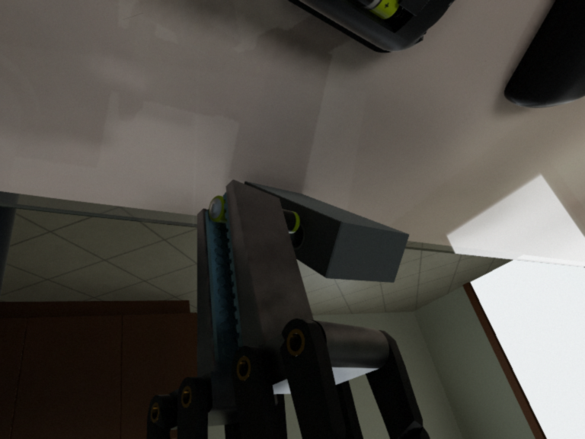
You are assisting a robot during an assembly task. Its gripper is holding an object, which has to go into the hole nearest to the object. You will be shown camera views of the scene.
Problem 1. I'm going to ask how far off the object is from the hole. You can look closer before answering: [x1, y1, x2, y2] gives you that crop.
[260, 180, 360, 280]
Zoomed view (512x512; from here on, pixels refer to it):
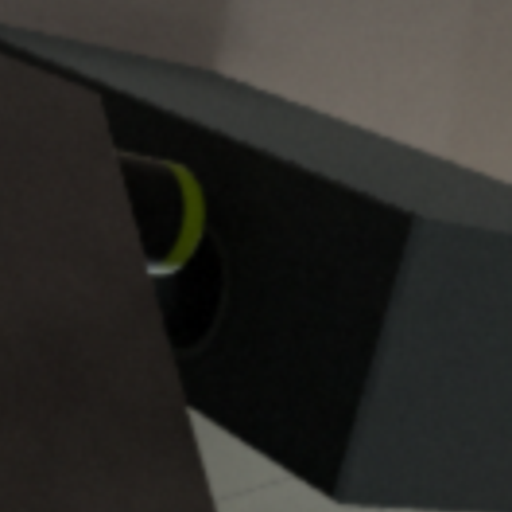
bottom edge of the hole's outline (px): (177, 348)
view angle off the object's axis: 44°
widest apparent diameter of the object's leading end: 112 px
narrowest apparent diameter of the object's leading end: 80 px
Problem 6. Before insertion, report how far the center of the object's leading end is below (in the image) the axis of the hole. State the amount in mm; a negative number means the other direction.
-6.0
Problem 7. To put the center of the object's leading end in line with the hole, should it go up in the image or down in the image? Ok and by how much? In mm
down, 6.0 mm
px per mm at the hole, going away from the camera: 6.3
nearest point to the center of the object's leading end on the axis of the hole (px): (157, 285)
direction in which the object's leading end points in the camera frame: [0.69, 0.13, 0.72]
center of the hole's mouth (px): (186, 289)
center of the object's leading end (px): (167, 219)
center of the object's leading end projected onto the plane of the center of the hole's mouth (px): (195, 224)
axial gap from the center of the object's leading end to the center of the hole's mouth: 3.3 mm
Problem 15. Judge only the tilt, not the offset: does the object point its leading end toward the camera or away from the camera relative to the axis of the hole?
away
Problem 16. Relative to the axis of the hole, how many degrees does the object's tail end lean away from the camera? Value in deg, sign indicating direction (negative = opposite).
-11
